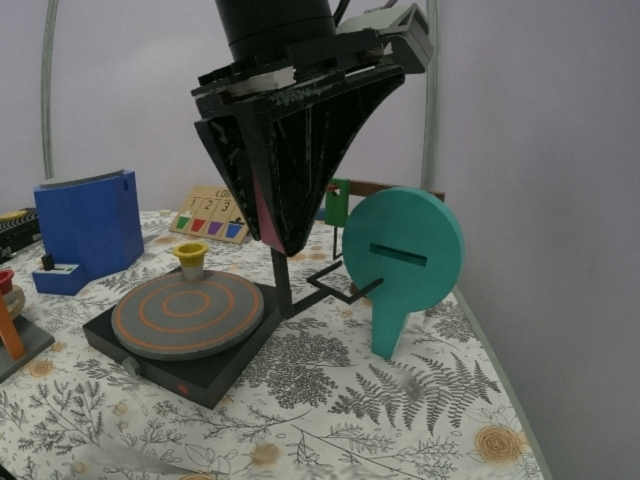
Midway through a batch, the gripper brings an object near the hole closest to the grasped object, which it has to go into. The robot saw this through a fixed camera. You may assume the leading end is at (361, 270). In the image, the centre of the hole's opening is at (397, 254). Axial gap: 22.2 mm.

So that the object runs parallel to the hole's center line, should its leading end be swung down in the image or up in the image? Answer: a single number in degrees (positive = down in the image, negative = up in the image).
+7
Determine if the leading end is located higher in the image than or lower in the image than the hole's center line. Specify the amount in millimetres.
lower, 11.1 mm
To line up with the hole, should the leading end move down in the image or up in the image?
up
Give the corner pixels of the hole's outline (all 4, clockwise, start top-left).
(370, 242), (427, 257), (425, 267), (369, 252)
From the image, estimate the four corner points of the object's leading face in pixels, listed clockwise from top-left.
(340, 259), (383, 278), (383, 282), (340, 263)
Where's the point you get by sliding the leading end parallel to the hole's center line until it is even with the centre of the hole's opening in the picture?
(372, 261)
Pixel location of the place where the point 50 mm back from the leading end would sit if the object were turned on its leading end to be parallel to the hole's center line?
(327, 295)
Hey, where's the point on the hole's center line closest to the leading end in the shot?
(387, 263)
